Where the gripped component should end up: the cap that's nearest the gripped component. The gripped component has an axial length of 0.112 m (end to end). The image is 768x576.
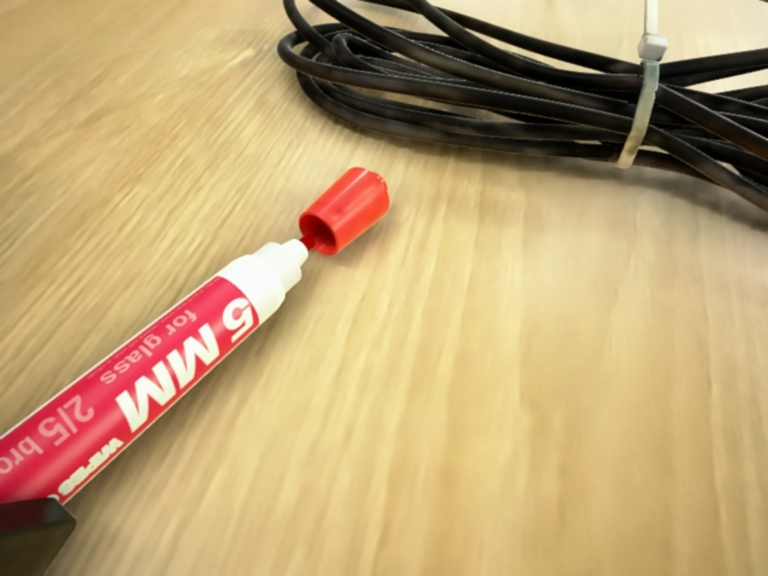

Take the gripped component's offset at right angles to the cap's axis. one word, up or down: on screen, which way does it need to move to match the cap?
down
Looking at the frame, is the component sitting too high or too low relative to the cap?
Too high
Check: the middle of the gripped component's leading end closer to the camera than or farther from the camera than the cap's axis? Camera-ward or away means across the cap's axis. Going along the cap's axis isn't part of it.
Closer
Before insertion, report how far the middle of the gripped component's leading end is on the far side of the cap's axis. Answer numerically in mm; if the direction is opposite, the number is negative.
-2.0
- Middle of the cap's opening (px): (317, 234)
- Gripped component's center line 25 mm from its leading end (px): (248, 286)
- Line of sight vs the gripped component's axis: 56.7°
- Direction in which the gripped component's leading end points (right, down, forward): [0.57, -0.59, 0.57]
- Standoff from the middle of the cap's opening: 2.5 mm
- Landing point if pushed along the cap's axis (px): (318, 229)
